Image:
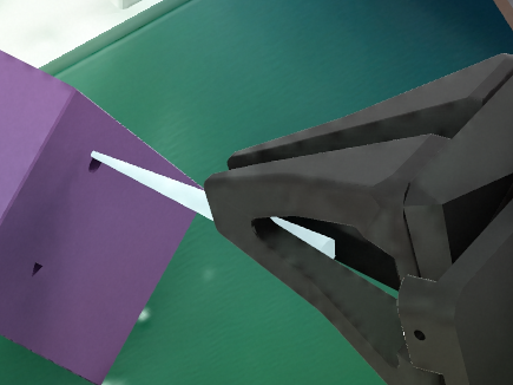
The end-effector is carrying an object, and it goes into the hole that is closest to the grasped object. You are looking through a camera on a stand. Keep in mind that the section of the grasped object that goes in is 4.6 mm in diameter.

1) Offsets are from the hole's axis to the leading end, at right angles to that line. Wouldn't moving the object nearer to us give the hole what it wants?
No
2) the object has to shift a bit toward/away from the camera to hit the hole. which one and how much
away, 9 mm
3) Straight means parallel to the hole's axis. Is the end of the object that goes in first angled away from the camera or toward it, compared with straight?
away
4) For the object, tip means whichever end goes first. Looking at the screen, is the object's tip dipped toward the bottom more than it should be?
Yes
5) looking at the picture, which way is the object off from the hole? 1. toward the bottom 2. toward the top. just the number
2
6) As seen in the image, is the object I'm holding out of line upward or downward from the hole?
upward
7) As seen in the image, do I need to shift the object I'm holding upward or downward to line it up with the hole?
downward
